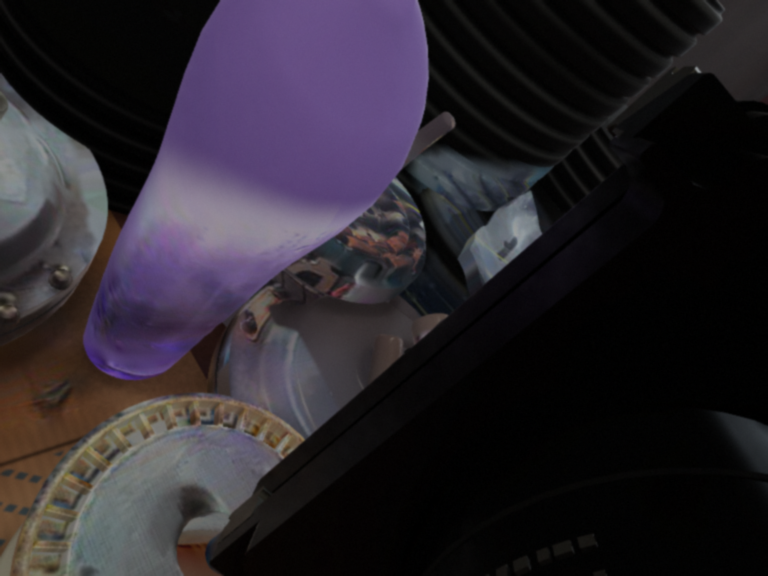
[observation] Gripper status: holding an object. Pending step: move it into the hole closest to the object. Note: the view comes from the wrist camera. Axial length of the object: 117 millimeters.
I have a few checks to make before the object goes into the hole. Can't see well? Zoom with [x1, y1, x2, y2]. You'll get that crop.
[140, 436, 280, 576]
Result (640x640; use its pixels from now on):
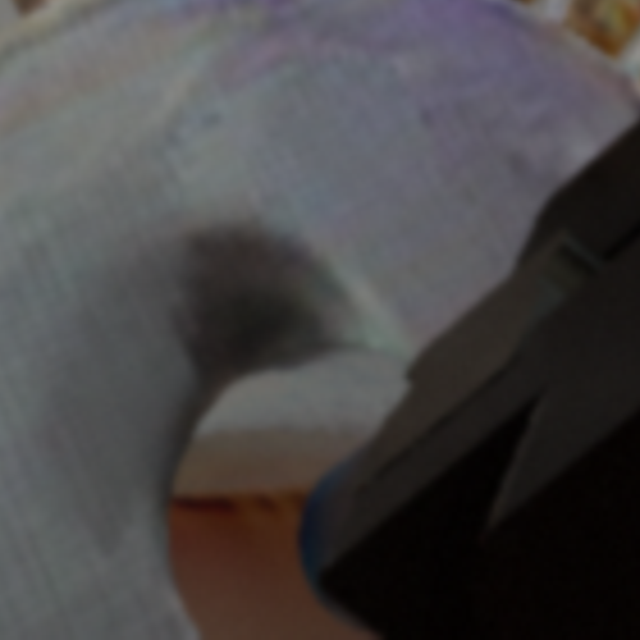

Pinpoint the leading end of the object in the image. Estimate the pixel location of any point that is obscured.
(373, 546)

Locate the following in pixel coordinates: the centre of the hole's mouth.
(335, 515)

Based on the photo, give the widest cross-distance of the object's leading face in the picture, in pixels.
180 px

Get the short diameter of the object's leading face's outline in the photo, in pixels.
151 px

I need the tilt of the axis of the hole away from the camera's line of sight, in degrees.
24.3°

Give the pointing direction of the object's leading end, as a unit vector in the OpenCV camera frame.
[-0.67, 0.61, 0.43]

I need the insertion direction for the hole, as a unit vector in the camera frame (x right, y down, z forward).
[-0.58, 0.53, 0.62]

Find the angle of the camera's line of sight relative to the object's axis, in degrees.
37.1°

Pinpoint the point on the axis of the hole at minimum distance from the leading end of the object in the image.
(350, 506)

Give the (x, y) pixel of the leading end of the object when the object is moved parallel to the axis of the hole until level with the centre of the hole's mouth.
(357, 555)

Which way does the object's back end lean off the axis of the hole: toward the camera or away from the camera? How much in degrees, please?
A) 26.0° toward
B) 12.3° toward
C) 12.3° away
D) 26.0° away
C
